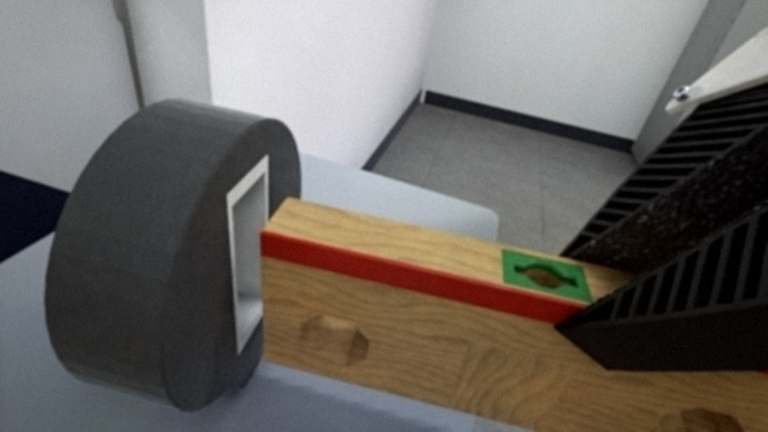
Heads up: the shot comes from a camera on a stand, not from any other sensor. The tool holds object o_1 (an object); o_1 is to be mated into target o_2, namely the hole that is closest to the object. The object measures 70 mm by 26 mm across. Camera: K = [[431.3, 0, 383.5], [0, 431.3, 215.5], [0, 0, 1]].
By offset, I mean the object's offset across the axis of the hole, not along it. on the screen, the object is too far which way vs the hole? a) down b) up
a

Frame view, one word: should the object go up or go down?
up

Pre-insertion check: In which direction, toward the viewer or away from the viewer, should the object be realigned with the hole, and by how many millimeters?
Toward the viewer, 6.1 mm
